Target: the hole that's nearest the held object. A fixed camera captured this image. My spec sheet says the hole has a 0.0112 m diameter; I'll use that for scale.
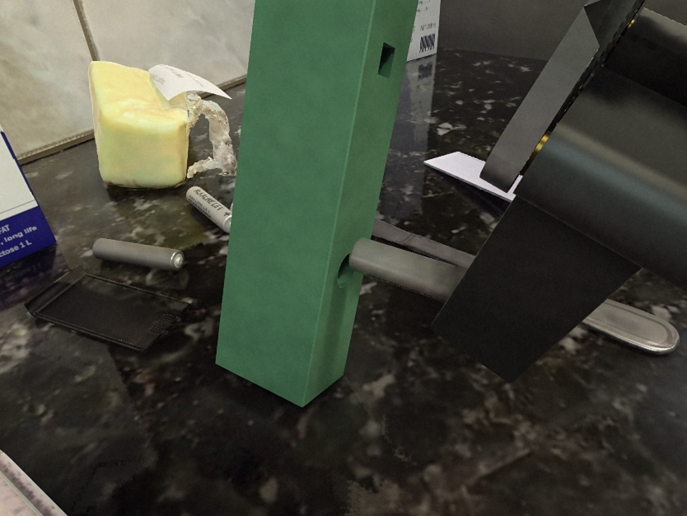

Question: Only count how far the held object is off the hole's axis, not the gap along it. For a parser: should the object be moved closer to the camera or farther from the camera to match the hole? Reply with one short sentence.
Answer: It should be moved farther from the camera.
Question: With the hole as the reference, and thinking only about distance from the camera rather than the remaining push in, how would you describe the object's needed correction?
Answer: Further from the camera
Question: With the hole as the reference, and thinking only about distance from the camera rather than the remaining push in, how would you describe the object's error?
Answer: Closer to the camera than the target
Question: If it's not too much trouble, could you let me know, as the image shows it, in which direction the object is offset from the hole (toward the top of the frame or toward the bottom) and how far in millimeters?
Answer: Toward the top of the frame, 5.8 mm
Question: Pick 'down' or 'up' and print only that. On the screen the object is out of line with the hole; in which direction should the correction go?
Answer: down
